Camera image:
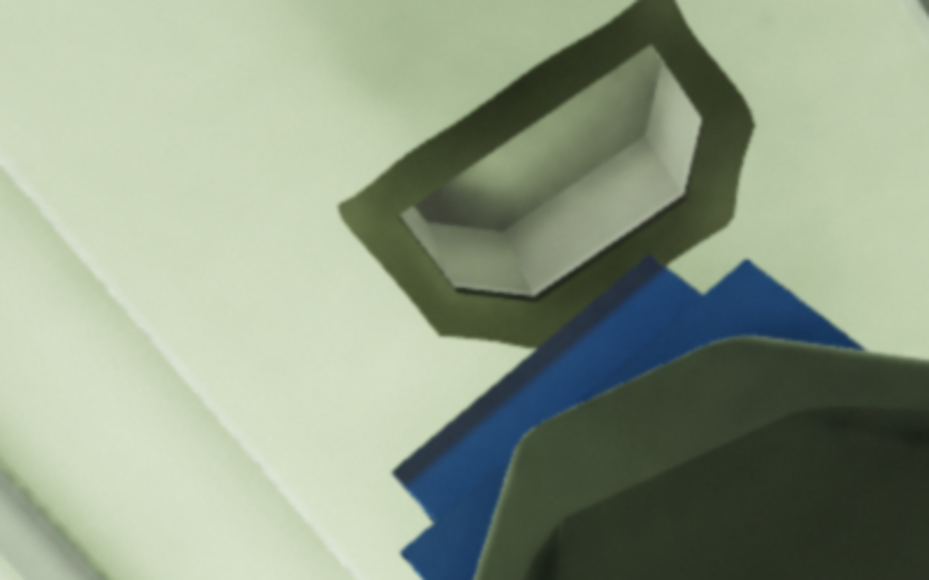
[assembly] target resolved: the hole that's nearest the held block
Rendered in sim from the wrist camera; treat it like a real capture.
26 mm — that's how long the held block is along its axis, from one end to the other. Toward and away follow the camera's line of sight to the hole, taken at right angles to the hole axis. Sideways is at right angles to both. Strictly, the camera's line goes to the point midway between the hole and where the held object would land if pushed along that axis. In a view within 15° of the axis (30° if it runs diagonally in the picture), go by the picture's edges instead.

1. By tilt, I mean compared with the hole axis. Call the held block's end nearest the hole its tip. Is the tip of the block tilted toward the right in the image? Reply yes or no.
no
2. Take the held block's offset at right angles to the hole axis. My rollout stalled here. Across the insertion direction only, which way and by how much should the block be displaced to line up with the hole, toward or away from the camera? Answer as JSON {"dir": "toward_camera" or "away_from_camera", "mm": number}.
{"dir": "away_from_camera", "mm": 3}
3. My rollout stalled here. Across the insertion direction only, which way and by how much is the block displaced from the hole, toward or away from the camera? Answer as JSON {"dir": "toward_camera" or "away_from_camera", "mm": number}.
{"dir": "toward_camera", "mm": 3}
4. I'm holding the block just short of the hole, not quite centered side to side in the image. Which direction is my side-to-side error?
Leftward.
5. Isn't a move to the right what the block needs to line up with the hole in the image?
Yes
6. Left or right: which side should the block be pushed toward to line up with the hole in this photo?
right
